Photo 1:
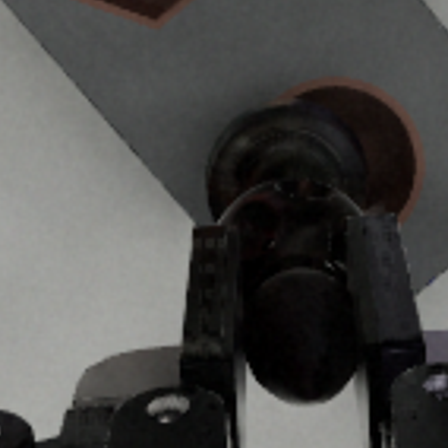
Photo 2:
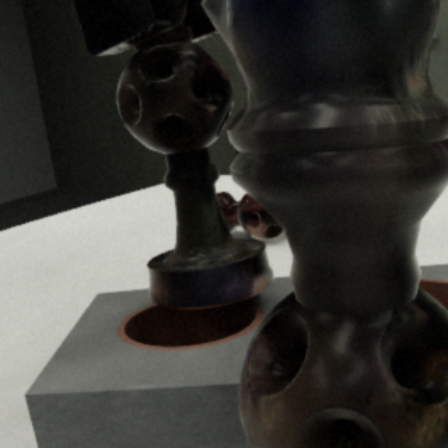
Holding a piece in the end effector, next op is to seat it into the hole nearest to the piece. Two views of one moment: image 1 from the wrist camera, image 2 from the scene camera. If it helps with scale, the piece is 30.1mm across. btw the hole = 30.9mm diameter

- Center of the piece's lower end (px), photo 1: (287,177)
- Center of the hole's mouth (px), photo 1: (334,167)
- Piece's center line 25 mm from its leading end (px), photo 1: (288,221)
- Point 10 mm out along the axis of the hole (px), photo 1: (336,180)
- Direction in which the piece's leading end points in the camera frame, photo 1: [-0.07, -0.14, 0.99]
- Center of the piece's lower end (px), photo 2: (212,289)
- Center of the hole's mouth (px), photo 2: (189,319)
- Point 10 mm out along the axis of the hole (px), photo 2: (184,278)
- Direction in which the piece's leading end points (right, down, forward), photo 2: [0.21, 0.93, 0.30]
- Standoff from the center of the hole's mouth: 4.4 mm
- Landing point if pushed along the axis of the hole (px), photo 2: (214,306)
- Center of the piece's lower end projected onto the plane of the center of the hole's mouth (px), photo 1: (287,171)

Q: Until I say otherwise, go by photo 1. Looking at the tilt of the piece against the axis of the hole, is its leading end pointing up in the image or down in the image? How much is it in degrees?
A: 3° up

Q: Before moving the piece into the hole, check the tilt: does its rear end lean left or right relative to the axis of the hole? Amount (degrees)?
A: 0°

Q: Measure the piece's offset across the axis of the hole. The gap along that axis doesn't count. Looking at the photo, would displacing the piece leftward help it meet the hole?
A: No

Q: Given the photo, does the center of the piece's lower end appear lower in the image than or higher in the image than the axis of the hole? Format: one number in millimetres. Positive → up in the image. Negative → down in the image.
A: -0.6

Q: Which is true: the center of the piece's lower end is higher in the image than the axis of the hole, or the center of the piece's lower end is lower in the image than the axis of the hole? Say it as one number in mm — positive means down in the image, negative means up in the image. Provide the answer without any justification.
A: 0.6

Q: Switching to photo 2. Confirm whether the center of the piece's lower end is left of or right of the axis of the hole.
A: Right

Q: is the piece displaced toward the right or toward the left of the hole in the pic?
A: toward the right
